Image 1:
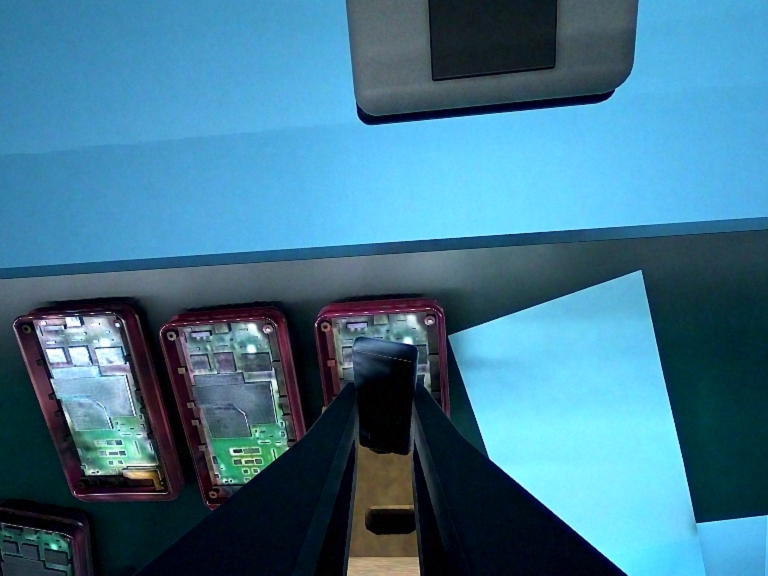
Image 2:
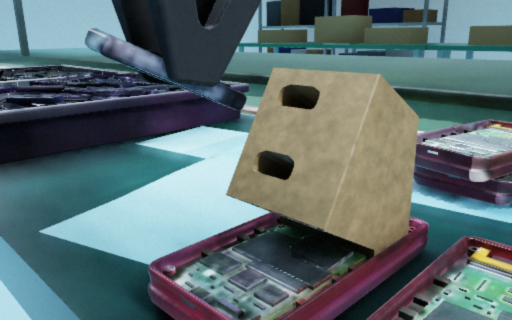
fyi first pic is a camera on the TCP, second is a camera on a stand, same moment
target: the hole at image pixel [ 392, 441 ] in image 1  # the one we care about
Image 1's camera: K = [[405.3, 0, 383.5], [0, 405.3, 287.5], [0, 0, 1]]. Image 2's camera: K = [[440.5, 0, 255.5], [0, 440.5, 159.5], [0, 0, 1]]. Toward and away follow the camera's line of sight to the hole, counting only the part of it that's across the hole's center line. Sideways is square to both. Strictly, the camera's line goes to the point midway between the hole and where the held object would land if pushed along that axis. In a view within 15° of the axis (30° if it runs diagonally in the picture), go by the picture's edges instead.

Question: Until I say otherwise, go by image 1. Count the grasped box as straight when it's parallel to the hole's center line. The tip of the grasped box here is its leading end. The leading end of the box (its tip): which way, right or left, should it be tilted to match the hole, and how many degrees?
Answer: Right, 8°
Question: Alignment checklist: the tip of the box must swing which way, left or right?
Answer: right
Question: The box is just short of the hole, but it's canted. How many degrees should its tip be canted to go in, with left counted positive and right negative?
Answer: -8°
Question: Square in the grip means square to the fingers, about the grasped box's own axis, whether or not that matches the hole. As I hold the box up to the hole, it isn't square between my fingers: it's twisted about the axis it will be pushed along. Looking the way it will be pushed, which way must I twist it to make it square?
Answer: Counterclockwise
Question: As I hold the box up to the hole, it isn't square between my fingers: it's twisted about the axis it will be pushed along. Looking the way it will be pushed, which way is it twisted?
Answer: Clockwise
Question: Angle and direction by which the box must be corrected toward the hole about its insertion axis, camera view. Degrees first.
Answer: 12° counterclockwise
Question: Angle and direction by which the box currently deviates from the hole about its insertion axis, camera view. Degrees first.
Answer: 12° clockwise
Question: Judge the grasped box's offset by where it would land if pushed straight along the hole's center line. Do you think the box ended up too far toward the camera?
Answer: Yes
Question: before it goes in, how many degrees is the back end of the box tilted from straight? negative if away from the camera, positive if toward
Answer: -4°
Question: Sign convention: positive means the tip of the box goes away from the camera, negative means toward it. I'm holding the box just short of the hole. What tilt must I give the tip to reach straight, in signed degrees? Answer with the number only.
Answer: 4
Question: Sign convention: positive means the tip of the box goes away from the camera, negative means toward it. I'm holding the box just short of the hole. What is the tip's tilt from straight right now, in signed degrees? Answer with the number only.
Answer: -4
